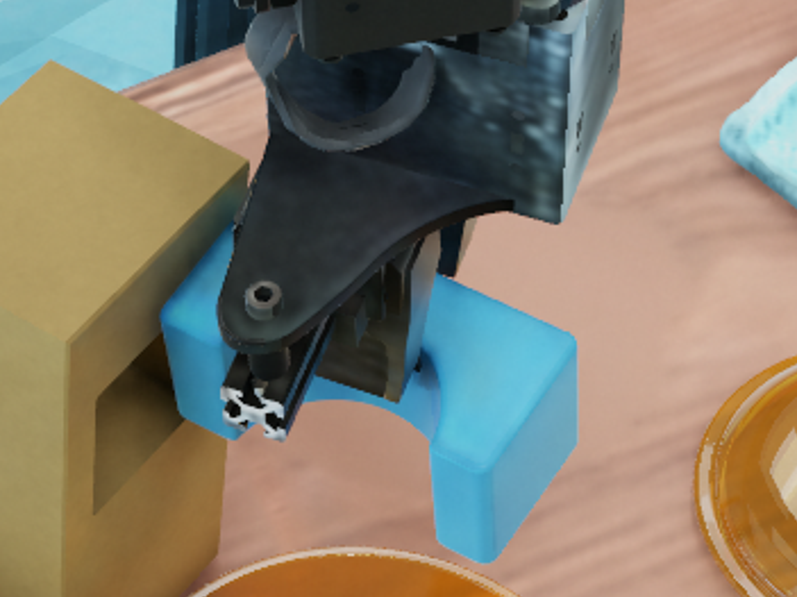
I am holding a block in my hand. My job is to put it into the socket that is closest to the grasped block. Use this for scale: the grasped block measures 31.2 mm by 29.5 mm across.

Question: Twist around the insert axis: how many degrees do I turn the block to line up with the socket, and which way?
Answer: 10.4°, clockwise
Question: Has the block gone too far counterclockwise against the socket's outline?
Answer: Yes
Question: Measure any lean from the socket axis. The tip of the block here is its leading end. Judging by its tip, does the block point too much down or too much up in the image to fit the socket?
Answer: down
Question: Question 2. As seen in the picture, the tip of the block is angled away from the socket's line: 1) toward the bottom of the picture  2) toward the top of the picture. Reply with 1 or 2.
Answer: 1
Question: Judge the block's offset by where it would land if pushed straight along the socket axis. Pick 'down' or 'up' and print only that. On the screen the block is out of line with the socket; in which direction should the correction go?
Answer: down
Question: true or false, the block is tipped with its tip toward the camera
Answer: false
